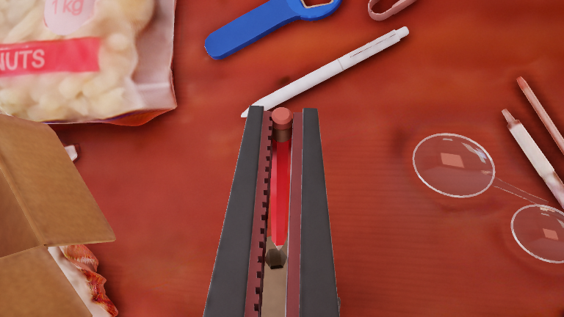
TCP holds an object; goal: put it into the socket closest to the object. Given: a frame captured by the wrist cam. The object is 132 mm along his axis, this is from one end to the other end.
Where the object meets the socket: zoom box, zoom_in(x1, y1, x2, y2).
zoom_in(230, 190, 330, 290)
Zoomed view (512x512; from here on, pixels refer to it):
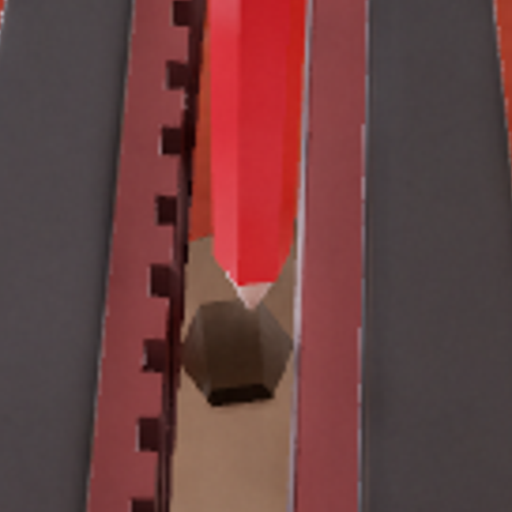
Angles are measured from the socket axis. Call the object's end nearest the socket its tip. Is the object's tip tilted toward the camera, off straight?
Yes.
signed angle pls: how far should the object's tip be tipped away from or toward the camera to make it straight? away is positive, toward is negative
+3°
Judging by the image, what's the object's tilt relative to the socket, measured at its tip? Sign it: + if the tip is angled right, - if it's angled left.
-2°
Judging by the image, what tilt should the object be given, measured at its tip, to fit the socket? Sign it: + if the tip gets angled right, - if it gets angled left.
2°
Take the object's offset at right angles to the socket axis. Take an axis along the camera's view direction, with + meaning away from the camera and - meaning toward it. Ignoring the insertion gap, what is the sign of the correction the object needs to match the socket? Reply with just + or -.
-
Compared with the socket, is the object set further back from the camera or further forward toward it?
Further back
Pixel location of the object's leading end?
(251,308)
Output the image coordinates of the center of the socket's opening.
(235,351)
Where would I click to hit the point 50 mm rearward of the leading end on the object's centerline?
(255,129)
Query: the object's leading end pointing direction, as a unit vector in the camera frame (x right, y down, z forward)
[-0.01, 0.49, 0.87]
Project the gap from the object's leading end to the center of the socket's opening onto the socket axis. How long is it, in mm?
Hard to tell from nearly end-on: about 0 to 19 mm. A side view would settle it.
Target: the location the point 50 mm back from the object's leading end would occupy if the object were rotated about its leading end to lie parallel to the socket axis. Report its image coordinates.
(241,156)
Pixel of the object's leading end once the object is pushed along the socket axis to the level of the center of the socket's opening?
(252,320)
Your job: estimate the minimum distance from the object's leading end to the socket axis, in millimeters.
3.9 mm
